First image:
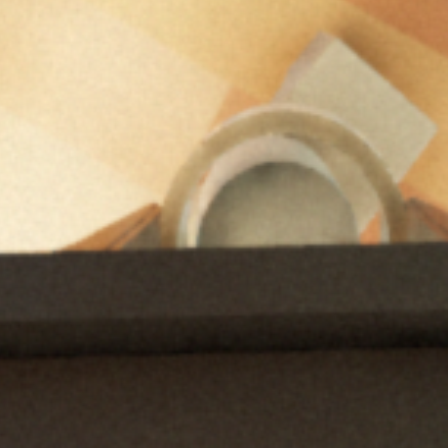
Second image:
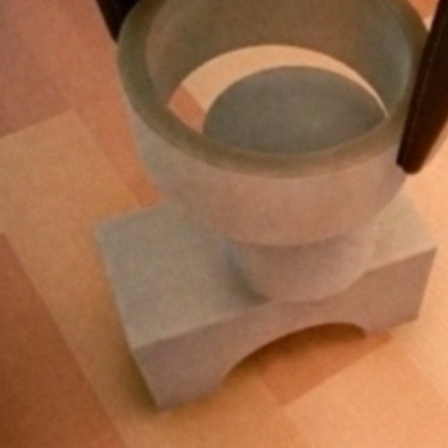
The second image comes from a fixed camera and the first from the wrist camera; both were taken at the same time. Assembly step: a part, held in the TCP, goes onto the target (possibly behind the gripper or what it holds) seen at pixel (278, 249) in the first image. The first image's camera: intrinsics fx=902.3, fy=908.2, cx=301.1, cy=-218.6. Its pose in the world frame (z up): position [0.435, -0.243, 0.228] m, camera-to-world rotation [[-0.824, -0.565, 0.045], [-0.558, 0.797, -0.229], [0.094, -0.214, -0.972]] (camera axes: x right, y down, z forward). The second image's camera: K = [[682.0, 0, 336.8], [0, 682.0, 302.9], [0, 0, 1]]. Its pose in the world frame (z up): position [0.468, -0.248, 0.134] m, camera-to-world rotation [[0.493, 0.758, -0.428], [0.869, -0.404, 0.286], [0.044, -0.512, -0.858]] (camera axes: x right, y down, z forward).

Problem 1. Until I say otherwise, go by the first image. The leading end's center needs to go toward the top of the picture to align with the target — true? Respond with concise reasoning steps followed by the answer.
Leading end at (283, 227), target at (278, 249)
Gap along the axis ≈ 3.4 mm
Pushed straight on, it lands at (282, 221)
Its miss has a component of 27.7 px toward the top of the picture
Scale that way ≈ 6.24 px/mm
Offset = 27.7 / 6.24 = 4.4 mm
Answer: No
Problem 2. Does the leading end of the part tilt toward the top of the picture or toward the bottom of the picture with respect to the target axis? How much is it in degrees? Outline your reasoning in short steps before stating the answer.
Leading end at (283, 227)
10 mm back along its center line: (283, 240)
If it were straight, that would be at (288, 243)
The difference has a component of 3.3 px toward the top of the picture
At about 6.79 px/mm, that's 3.3 / 6.79 = 0.5 mm
Its tail end leans asin(0.5 / 10) = 3° that way, so its leading end points toward the bottom of the picture
Answer: 3 degrees down
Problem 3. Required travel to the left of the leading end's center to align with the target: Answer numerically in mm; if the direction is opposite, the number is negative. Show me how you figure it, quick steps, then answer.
Leading end at (283, 227), target at (278, 249)
Gap along the axis ≈ 3.4 mm
Pushed straight on, it lands at (282, 221)
Its miss has a component of 3.5 px to the right
Scale that way ≈ 5.71 px/mm
Offset = 3.5 / 5.71 = 0.6 mm
Answer: +0.6
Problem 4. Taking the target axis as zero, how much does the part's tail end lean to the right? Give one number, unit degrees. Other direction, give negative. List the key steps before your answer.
Leading end at (283, 227)
10 mm back along its center line: (283, 240)
If it were straight, that would be at (288, 243)
The difference has a component of 4.6 px to the left
At about 6.2 px/mm, that's 4.6 / 6.2 = 0.7 mm
Its tail end leans asin(0.7 / 10) = 4° that way, so its leading end points to the right
Answer: -4
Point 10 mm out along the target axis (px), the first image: (283, 267)
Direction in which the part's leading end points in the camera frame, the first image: [-0.02, 0.26, 0.96]
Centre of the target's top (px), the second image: (297, 127)
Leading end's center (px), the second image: (278, 128)
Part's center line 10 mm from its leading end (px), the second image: (279, 78)
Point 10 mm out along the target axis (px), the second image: (296, 75)
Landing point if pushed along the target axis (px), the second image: (279, 145)
